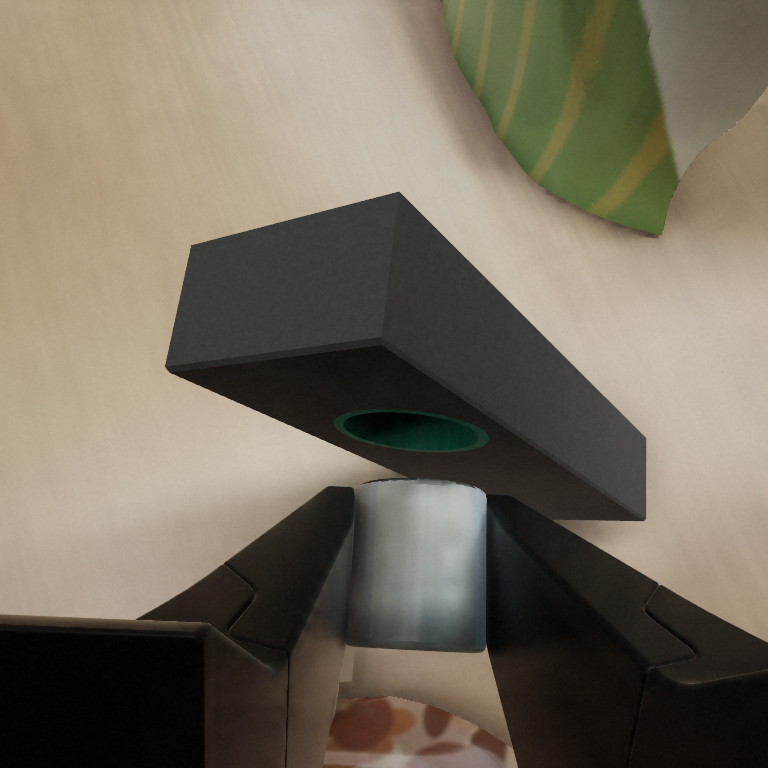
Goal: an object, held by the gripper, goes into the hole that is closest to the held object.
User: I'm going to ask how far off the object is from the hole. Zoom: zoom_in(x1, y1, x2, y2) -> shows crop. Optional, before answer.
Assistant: zoom_in(230, 300, 650, 720)
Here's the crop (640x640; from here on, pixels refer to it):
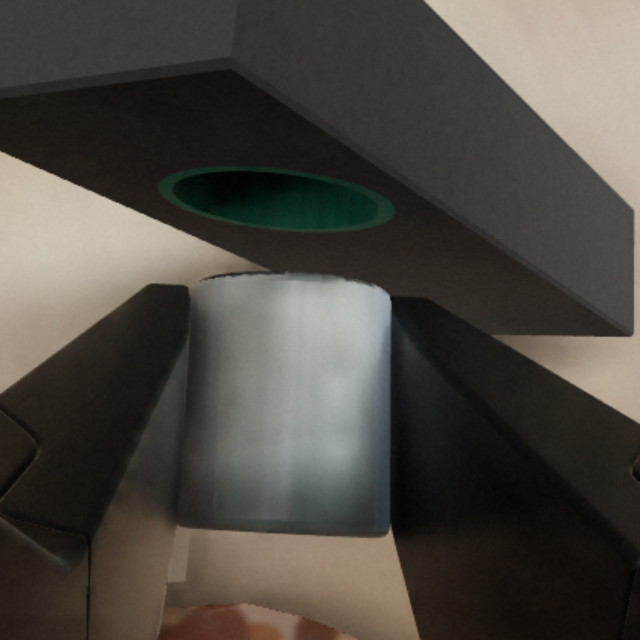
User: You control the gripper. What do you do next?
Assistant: Swing the object's tail end 3.6° left, pivoting on its leading end. Move the object 2.1 mm left. Then push it straight in.
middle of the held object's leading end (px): (289, 289)
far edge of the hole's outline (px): (273, 226)
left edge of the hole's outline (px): (172, 191)
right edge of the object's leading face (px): (391, 294)
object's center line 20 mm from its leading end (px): (281, 515)
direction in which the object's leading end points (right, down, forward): [0.05, -0.95, 0.32]
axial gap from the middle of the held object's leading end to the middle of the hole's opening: 8.3 mm
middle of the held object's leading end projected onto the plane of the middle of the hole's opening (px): (297, 204)
